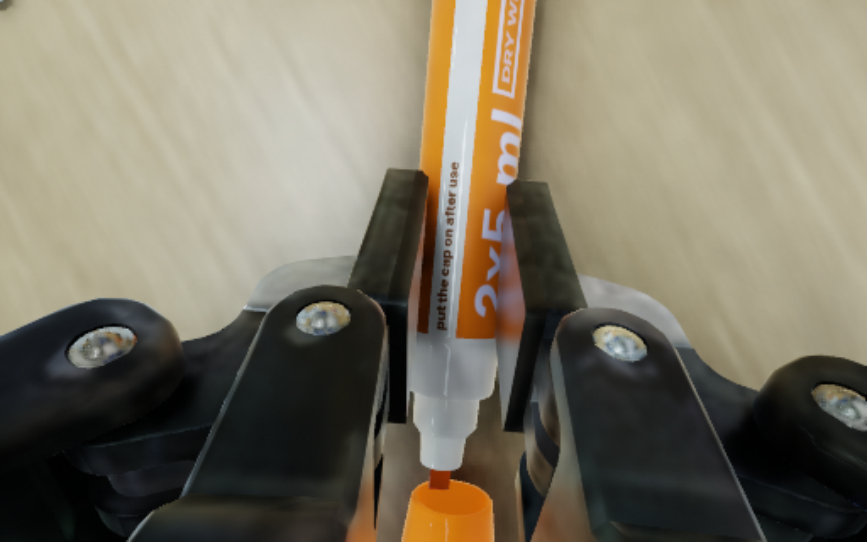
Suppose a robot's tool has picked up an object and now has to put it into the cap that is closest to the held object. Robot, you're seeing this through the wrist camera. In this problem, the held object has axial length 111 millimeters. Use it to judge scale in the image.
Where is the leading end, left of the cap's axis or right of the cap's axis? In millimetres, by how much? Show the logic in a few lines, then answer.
Leading end at (437, 493), cap at (451, 497)
Gap along the axis ≈ 1.3 mm
Pushed straight in, it lands at (437, 500)
Its miss has a component of 14.6 px left
Scale that way ≈ 5.52 px/mm
Offset = 14.6 / 5.52 = 2.6 mm
Answer: left, 2.6 mm
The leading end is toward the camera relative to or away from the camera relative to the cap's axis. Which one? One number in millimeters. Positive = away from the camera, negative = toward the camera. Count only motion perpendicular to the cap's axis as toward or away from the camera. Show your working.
Leading end at (437, 493), cap at (451, 497)
Gap along the axis ≈ 1.3 mm
Pushed straight in, it lands at (437, 500)
Its miss has a component of 5.2 px toward the camera
Scale that way ≈ 2.62 px/mm
Offset = 5.2 / 2.62 = 2.0 mm
Answer: -2.0
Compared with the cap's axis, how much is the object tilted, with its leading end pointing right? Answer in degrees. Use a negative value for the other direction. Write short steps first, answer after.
Leading end at (437, 493)
50 mm back along its center line: (463, 215)
If it were straight, that would be at (462, 215)
The difference has a component of 0.8 px right
At about 5.63 px/mm, that's 0.8 / 5.63 = 0.1 mm
Its back end leans asin(0.1 / 50) = 0° that way
Answer: 0
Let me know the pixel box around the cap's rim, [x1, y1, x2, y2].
[417, 481, 487, 515]
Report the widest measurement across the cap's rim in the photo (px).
70 px
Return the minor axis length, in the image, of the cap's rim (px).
33 px
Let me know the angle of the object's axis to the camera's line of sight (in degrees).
65°
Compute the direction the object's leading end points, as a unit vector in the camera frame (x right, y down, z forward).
[-0.09, 1.00, 0.02]
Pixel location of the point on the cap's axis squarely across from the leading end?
(452, 489)
